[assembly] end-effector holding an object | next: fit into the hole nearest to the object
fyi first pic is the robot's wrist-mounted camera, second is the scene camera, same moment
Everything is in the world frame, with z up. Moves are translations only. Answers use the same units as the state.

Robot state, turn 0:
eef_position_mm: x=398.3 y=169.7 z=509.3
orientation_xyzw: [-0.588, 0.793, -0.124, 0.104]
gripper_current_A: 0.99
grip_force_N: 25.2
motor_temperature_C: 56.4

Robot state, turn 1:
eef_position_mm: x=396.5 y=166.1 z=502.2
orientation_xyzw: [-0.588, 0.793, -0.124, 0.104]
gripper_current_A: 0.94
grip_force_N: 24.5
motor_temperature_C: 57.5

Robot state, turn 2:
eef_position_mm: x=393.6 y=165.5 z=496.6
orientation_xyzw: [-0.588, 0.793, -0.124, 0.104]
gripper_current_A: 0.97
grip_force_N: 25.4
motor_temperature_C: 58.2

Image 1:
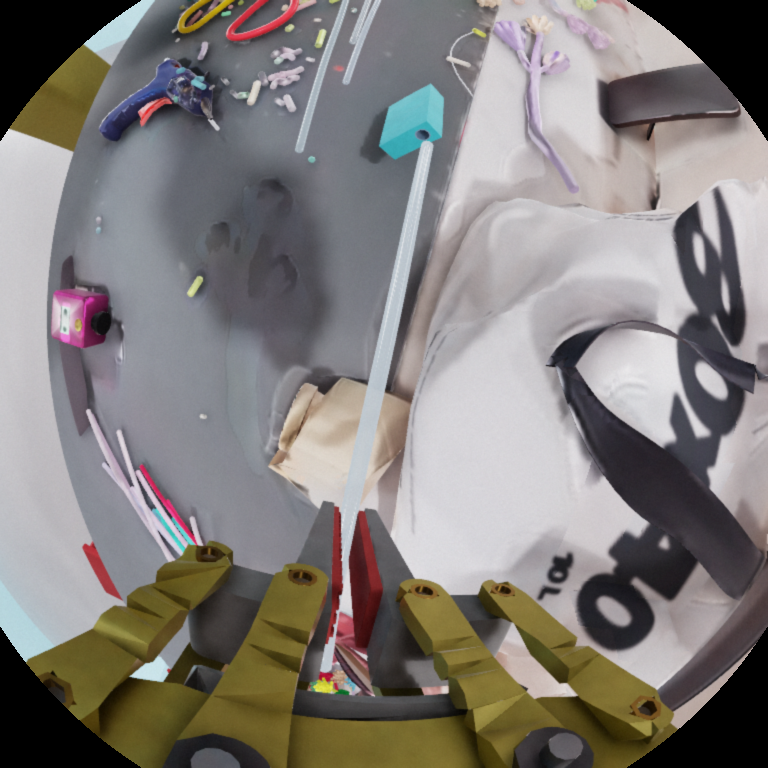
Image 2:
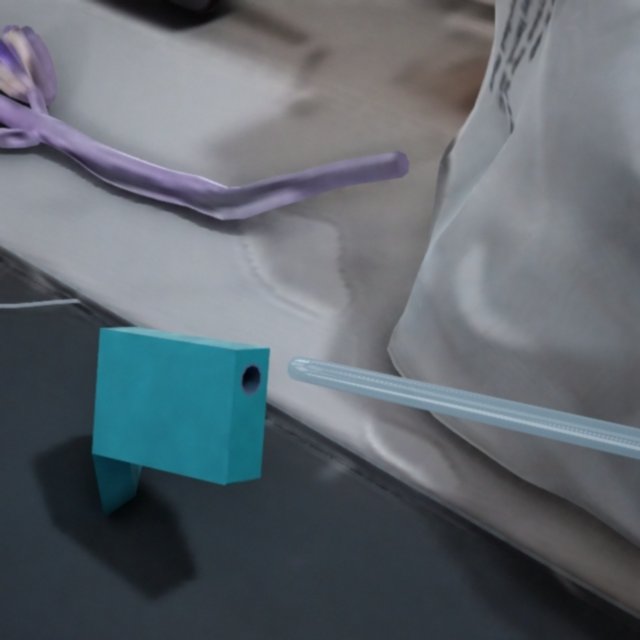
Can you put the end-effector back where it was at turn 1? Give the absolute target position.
x=396.5 y=166.1 z=502.2

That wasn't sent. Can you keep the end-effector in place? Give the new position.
x=393.6 y=165.5 z=496.6
